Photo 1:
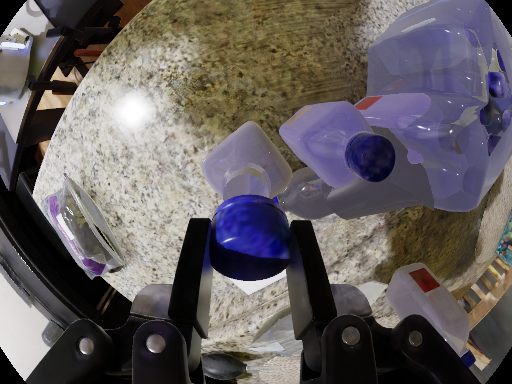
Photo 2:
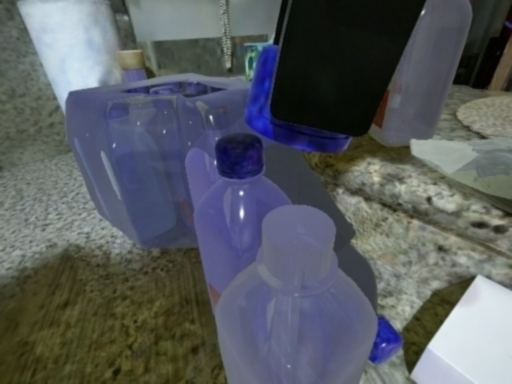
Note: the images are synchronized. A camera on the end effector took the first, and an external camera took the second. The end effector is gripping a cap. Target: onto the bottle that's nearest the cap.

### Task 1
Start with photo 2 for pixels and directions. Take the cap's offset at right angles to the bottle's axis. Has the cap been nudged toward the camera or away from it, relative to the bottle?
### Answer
Away from it
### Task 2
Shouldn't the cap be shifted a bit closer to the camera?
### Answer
Yes
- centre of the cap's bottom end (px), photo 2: (295, 129)
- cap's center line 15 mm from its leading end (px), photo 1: (249, 254)
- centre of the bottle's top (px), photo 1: (246, 196)
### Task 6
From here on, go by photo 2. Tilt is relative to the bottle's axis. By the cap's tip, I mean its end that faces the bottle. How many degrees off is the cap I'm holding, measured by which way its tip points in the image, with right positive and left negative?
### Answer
-14.6°
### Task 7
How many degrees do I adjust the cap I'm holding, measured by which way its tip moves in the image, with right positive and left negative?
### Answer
14.6°
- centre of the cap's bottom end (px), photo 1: (249, 224)
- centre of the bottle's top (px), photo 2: (298, 225)
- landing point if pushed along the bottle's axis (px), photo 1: (248, 193)
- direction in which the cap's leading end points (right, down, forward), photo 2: [-0.22, 0.83, 0.52]
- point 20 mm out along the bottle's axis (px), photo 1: (245, 212)
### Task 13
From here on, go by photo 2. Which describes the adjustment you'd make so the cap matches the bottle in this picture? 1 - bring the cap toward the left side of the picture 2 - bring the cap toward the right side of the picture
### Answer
2
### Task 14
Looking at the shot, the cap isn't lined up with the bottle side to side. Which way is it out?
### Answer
Left
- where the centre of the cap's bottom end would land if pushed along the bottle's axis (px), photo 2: (292, 222)
